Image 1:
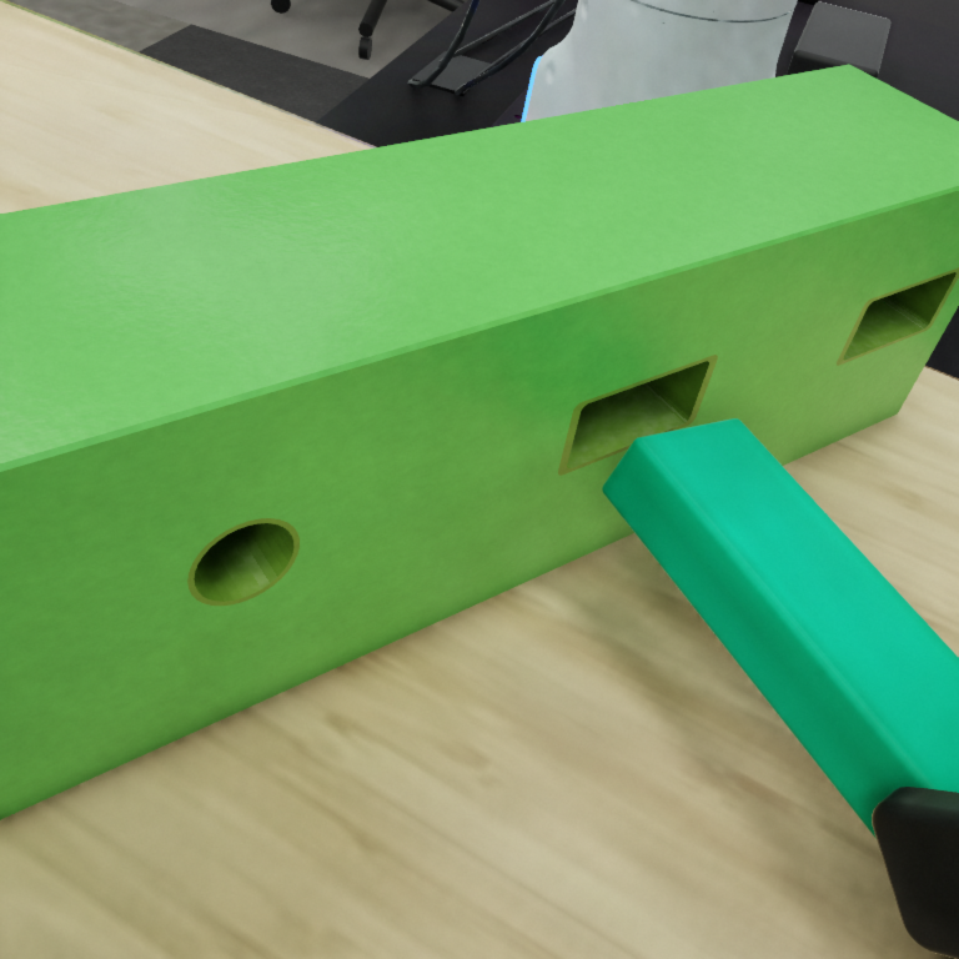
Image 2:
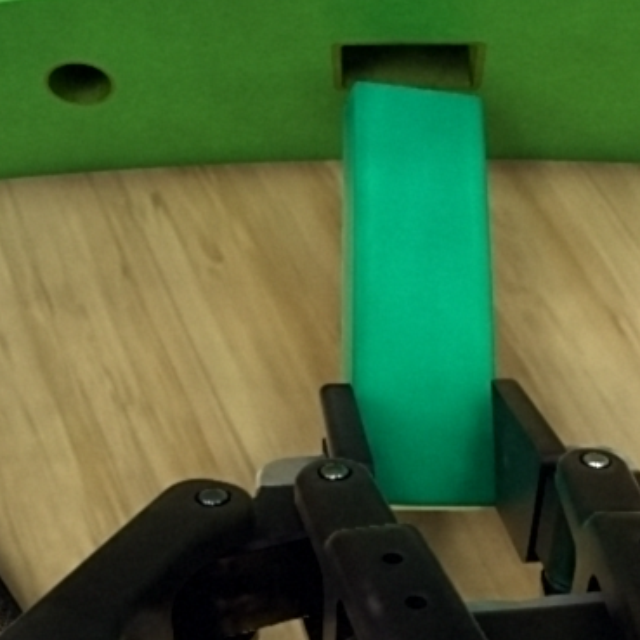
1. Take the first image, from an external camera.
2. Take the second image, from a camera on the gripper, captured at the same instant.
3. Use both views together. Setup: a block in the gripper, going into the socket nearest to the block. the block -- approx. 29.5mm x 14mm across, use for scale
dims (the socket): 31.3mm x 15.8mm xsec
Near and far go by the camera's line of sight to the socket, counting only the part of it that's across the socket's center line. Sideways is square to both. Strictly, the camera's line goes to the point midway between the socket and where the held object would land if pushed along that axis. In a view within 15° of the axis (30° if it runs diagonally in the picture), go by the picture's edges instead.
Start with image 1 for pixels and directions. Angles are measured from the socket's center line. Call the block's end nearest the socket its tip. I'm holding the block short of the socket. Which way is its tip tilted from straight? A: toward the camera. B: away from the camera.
A

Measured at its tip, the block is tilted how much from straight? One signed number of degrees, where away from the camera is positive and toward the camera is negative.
-5°

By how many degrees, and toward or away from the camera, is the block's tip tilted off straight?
5 degrees, toward the camera.

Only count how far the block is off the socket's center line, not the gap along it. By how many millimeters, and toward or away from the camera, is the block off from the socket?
1.6 mm away from the camera.

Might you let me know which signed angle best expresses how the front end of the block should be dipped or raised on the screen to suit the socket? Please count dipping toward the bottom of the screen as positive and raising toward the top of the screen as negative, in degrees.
+6°

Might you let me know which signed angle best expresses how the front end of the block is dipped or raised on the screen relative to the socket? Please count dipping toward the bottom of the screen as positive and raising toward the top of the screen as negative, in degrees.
-6°

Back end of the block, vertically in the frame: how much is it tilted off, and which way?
6°, down

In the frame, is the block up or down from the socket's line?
It's down from the line in the frame.

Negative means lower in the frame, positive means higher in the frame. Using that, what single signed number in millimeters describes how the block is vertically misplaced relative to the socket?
-1.1 mm

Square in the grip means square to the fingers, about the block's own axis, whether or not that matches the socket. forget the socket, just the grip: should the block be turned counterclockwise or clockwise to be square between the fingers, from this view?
counterclockwise

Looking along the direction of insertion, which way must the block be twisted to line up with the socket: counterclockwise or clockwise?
counterclockwise

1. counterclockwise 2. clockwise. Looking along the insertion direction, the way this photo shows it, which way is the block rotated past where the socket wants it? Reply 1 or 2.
2
